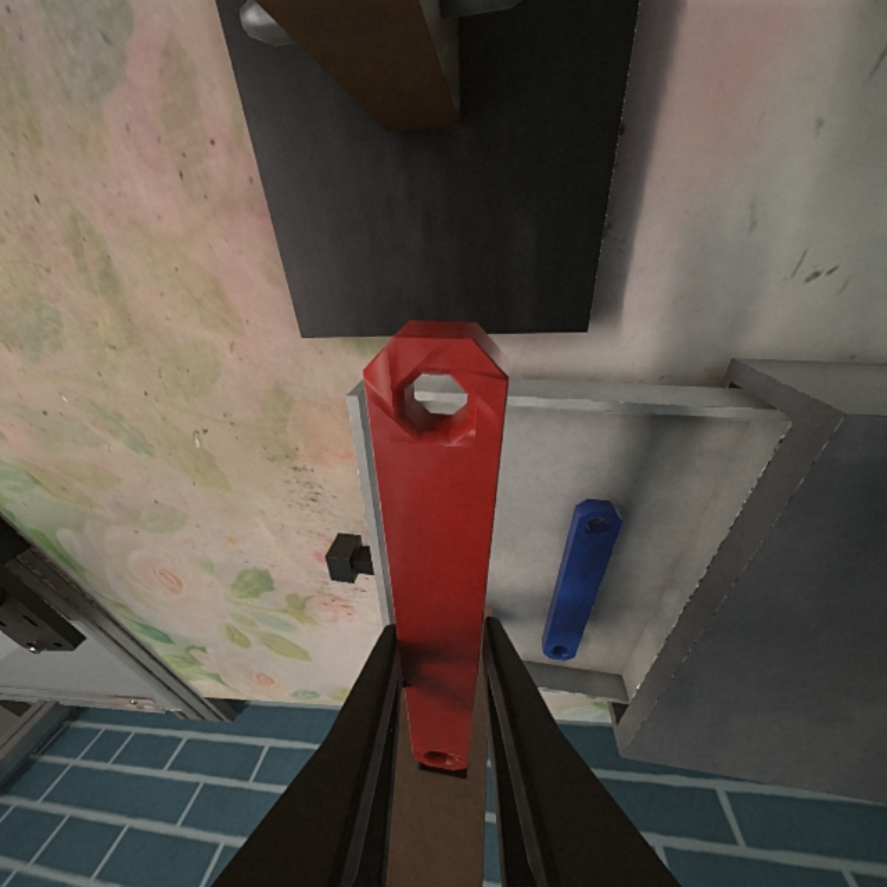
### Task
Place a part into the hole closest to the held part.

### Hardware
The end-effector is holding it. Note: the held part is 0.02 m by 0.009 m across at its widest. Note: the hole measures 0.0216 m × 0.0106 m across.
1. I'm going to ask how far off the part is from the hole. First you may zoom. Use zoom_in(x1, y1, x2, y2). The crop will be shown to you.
zoom_in(300, 620, 530, 850)
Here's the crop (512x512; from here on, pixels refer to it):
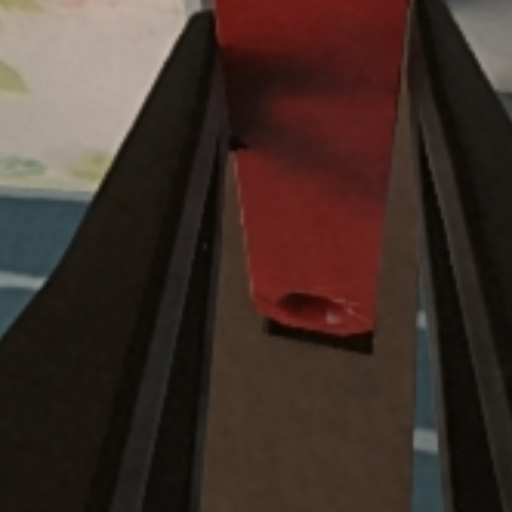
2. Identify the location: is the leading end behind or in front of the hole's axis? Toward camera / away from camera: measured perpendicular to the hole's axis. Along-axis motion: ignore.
In front
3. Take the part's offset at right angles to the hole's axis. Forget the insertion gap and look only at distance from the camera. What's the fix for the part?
Move it away from the camera.
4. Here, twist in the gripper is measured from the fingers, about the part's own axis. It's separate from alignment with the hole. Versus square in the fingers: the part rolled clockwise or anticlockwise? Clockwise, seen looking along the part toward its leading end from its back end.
Clockwise
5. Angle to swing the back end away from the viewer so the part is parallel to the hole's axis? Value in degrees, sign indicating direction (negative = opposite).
1.5
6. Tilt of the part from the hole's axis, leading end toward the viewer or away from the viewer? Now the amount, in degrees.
1.5 degrees away
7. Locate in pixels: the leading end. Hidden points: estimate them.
(316, 295)
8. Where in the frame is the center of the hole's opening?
(320, 308)
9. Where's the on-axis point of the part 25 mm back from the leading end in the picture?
(316, 236)
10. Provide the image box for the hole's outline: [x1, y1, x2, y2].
[261, 264, 377, 356]
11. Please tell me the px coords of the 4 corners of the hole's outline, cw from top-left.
(272, 264), (377, 285), (372, 356), (261, 333)
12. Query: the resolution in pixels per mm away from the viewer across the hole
6.6
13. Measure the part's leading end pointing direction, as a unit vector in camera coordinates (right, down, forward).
[0.00, 0.85, 0.53]
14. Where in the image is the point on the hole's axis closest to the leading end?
(319, 248)
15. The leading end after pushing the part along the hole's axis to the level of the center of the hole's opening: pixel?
(318, 353)
